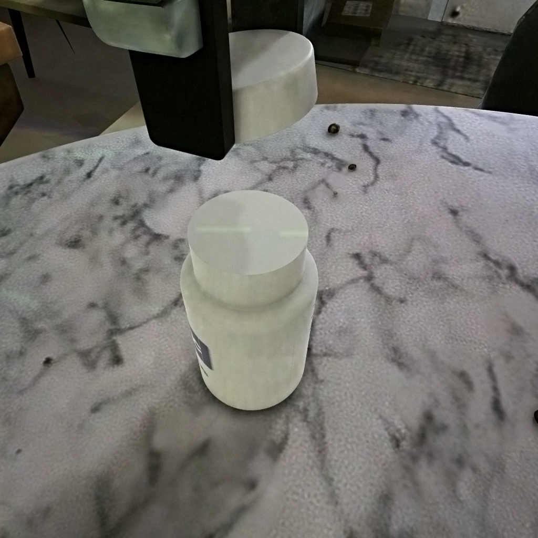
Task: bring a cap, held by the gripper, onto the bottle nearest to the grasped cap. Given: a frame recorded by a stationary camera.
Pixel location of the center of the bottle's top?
(248, 228)

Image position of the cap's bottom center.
(238, 105)

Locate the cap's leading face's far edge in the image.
(238, 75)

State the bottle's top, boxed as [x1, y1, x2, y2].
[187, 190, 307, 274]

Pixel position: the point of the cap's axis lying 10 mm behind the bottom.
(231, 71)

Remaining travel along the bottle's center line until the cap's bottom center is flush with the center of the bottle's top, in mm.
34.7 mm

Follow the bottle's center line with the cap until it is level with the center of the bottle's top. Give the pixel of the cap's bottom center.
(242, 197)

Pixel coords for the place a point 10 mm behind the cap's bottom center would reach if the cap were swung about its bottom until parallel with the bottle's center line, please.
(237, 71)

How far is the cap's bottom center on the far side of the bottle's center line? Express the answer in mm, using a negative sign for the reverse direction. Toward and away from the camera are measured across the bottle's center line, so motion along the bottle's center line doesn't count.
+16.2

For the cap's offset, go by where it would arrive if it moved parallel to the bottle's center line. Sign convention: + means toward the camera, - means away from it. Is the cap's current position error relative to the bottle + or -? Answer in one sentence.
The error is -.

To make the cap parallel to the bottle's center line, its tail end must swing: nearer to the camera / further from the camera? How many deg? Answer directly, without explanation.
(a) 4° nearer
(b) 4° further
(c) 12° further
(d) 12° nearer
a

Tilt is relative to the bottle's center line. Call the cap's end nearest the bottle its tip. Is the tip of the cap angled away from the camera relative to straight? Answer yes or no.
no

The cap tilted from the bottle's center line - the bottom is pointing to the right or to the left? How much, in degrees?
Right, 9°

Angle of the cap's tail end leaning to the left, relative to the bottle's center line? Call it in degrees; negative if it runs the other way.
+9
